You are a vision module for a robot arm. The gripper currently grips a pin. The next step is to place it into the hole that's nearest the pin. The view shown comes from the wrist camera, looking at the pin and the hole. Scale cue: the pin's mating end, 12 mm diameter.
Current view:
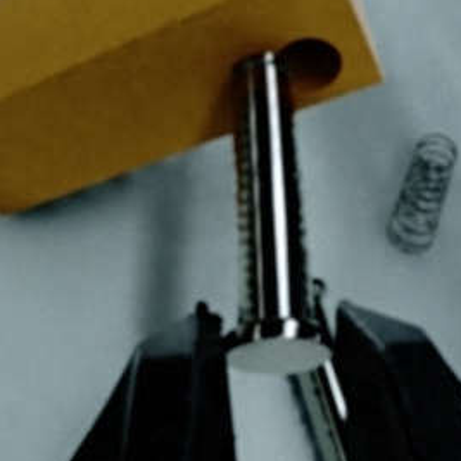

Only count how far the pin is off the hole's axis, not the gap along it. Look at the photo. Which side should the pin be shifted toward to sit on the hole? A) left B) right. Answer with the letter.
B

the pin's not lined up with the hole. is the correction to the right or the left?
to the right

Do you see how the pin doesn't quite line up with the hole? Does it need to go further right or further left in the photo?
It needs to go further right.

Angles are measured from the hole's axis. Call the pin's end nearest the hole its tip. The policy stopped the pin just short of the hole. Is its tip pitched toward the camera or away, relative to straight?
Its tip is pitched toward the camera.
